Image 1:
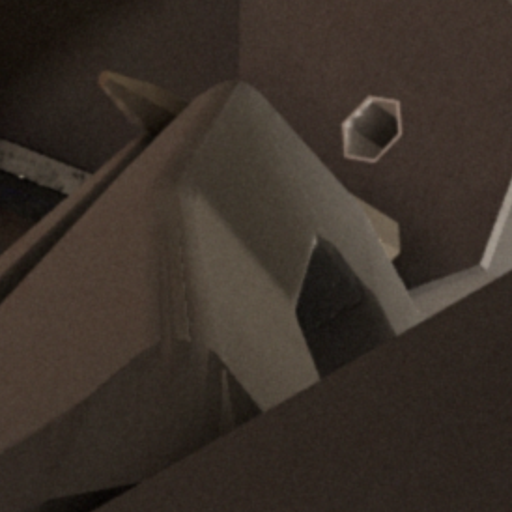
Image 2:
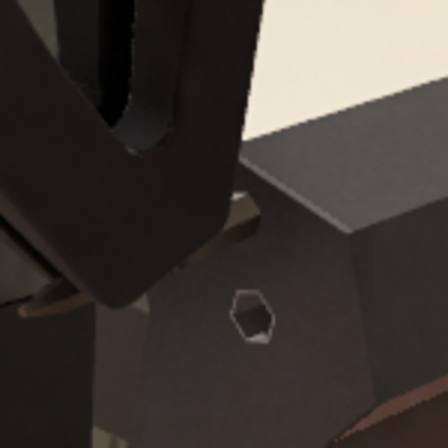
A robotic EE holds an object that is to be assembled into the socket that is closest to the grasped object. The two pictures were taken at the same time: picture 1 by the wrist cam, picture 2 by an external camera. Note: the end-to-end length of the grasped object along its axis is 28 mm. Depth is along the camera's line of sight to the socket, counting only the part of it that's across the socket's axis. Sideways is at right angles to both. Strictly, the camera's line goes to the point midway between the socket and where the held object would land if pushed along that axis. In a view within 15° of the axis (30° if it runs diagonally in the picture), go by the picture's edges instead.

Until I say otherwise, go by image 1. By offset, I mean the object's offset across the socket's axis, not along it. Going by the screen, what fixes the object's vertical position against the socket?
Bring it higher

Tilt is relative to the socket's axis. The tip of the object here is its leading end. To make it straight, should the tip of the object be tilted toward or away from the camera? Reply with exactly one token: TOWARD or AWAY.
AWAY

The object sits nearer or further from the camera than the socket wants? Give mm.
Nearer, 9.3 mm.

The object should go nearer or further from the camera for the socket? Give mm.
Further, 9.3 mm.

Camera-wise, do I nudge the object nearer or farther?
farther
